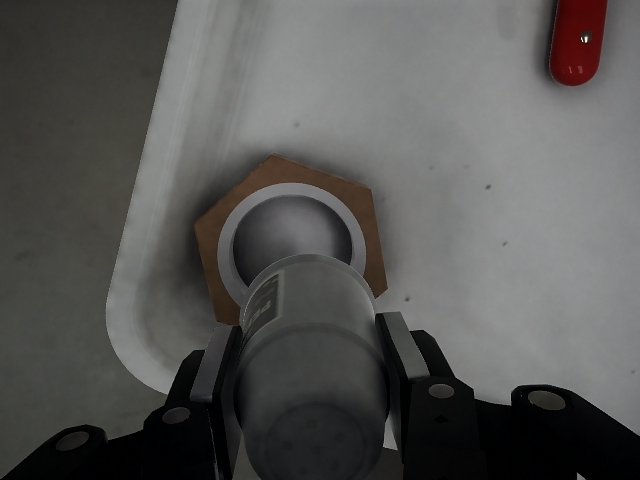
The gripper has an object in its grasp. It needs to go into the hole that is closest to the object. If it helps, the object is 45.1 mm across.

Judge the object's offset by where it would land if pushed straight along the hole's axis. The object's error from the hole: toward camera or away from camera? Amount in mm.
Away from camera, 15.1 mm.

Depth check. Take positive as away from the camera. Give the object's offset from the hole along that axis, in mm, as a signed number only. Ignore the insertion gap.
+15.1

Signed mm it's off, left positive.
-6.8 mm

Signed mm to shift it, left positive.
6.8 mm
